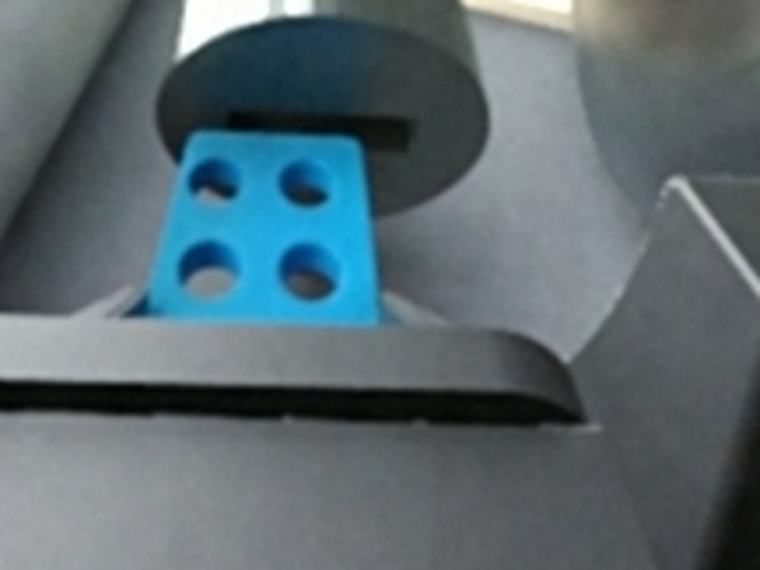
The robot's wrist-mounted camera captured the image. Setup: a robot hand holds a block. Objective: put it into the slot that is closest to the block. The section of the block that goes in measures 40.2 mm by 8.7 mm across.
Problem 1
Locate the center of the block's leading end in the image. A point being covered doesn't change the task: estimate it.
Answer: (274, 146)
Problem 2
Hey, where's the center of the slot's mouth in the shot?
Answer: (320, 131)
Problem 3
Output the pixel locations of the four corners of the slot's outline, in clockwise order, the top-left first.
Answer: (223, 110), (419, 118), (414, 153), (225, 144)
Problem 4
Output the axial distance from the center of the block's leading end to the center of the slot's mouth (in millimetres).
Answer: 4.4 mm
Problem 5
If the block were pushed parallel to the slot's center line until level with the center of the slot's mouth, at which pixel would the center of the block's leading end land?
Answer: (274, 129)
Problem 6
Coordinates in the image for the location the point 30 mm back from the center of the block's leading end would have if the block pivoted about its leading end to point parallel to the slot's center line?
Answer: (267, 281)
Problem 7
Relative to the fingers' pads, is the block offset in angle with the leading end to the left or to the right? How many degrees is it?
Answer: right, 2.6 degrees
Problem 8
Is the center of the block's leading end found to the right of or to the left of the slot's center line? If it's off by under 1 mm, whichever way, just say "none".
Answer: left
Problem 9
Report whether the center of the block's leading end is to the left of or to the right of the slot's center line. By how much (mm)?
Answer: left, 10.6 mm
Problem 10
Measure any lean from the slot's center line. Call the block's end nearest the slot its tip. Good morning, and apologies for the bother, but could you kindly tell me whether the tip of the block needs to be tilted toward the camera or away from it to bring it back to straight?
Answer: Toward
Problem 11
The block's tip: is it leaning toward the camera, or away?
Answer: away
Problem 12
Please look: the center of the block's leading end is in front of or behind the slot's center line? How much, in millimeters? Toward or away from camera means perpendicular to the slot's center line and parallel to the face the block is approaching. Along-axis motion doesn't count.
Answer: in front, 0.2 mm
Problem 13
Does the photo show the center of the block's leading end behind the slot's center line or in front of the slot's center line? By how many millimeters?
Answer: in front, 0.2 mm
